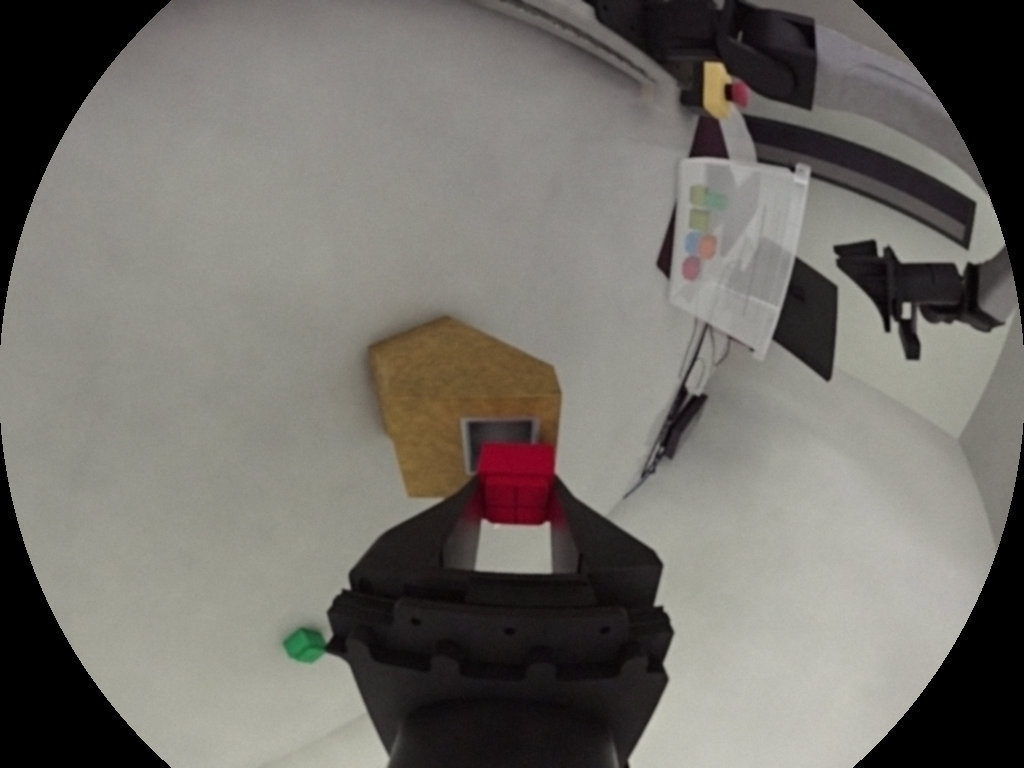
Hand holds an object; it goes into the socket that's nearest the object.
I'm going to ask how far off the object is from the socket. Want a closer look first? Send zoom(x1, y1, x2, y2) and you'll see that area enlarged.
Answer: zoom(450, 360, 650, 560)
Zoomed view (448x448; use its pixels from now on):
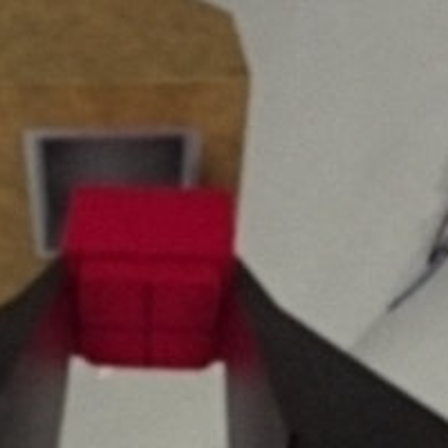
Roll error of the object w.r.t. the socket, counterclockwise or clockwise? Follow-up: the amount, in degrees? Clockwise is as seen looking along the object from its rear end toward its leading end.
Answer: 0°
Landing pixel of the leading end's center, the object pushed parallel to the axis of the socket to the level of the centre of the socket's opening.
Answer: [150, 215]
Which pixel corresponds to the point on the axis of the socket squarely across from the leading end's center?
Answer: [114, 226]
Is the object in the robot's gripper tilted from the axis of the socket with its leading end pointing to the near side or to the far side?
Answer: far side
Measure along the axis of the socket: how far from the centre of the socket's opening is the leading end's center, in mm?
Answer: 9.5 mm
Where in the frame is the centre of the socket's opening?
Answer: [113, 196]
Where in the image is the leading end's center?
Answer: [153, 245]
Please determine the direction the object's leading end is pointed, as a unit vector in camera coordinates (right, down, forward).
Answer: [0.06, -0.48, 0.88]
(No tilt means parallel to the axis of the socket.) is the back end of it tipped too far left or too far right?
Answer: left
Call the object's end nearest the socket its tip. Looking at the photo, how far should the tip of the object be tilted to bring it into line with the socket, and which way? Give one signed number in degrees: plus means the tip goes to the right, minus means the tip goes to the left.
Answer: -5°
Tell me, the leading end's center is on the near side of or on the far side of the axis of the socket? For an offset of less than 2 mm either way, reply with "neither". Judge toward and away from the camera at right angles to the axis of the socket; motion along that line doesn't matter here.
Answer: far side
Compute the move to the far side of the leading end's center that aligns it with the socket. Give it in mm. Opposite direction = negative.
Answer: -6.1
